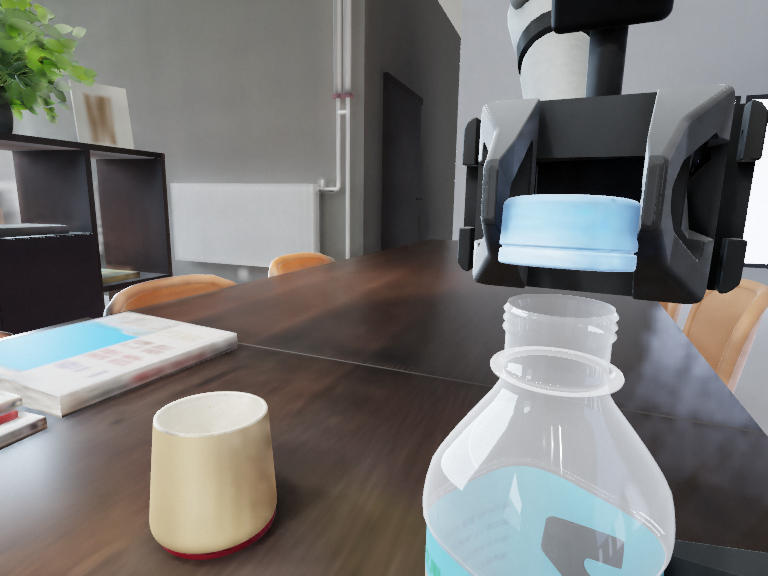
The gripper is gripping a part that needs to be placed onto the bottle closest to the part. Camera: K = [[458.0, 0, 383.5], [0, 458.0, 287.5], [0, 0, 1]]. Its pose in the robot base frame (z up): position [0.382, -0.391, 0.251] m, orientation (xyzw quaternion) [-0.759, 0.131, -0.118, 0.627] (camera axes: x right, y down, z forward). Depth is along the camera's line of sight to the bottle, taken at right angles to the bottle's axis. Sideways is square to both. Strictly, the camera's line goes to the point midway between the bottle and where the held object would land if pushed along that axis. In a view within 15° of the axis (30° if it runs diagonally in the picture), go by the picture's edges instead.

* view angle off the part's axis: 88°
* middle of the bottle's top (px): (559, 306)
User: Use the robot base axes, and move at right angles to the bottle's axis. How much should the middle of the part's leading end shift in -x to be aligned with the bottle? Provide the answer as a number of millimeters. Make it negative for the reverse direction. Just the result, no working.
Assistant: -1.6
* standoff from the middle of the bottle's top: 10.4 mm
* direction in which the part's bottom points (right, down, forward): [-0.06, 0.99, 0.11]
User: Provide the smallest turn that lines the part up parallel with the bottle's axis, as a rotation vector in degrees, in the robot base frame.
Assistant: [3, -4, 0]
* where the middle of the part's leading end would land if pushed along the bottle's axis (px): (559, 308)
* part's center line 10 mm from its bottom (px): (567, 224)
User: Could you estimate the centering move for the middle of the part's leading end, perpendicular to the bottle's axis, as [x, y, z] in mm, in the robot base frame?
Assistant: [1.6, 1.8, 0.0]
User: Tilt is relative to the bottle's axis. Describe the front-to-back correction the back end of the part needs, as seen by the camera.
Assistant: Leaning toward the camera
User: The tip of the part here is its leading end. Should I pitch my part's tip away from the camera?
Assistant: Yes.
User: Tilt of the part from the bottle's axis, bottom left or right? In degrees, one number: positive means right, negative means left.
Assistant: -1
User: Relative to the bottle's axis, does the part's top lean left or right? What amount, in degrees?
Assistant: 1° right
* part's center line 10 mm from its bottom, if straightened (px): (566, 224)
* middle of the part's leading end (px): (563, 266)
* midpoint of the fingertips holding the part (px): (565, 193)
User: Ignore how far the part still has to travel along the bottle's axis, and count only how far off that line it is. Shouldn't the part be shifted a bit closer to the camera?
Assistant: No
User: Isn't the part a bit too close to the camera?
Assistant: Yes
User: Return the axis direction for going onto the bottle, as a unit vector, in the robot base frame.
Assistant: [0.00, 0.00, -1.00]
